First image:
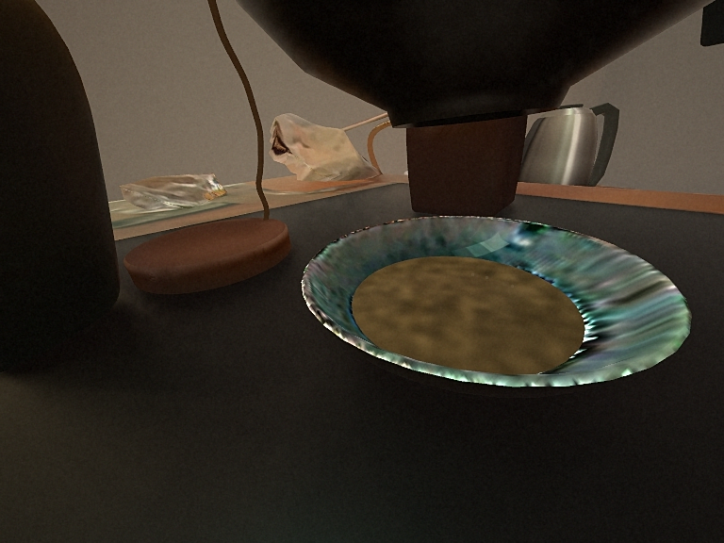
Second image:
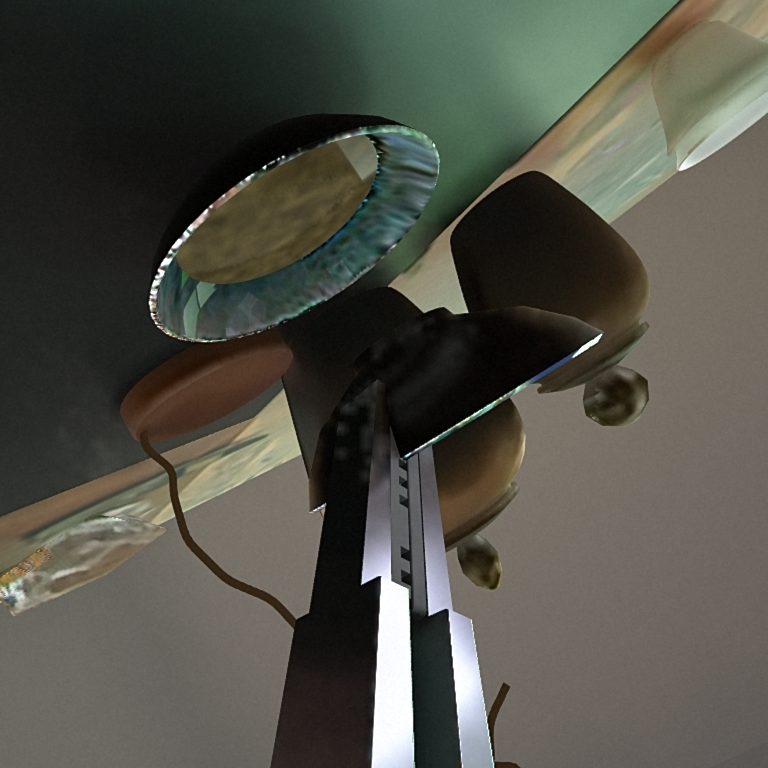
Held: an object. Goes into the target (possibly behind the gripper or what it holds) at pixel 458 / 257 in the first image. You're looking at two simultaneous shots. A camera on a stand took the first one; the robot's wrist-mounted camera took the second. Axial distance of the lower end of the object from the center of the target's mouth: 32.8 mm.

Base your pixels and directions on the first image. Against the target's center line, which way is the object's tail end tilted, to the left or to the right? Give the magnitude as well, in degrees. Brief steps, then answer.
Leading end at [467, 119]
10 mm back along its center line: [472, 55]
If it were straight, that would be at [472, 55]
The difference has a component of 0.7 px to the left
At about 6.19 px/mm, that's 0.7 / 6.19 = 0.1 mm
Its tail end leans asin(0.1 / 10) = 1° that way, so its leading end points to the right
Answer: 1° left
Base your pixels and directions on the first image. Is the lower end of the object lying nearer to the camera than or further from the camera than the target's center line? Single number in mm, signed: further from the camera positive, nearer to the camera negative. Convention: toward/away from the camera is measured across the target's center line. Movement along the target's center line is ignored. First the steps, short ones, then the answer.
The first image: leading end at [467, 119], target at [458, 257]
The second image: leading end at [399, 338], target at [306, 252]
Let g be the gap along the axis, d the offset away from the first image's camera, and s the offset to the right in the first image
s ≈ -0.3 mm
In the first image it looks 26.5 mm out along the axis: 0.92 g + 0.4 d = 26.5
In the second image it looks 8.8 mm across the axis (right is positive): -0.96 d + 0.27 s = 8.8
Solving: g = 32.8 mm, d = -9.3 mm
Answer: -9.3
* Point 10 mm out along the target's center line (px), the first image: [461, 221]
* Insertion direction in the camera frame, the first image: [0.08, 0.90, 0.44]
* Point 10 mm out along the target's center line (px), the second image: [325, 283]
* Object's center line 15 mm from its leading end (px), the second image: [429, 386]
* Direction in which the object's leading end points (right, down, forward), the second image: [-0.52, -0.85, 0.12]
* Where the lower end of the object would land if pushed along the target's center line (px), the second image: [335, 239]
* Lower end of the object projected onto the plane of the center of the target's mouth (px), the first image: [455, 272]
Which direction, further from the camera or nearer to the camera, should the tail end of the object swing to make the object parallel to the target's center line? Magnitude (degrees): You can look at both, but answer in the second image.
0°
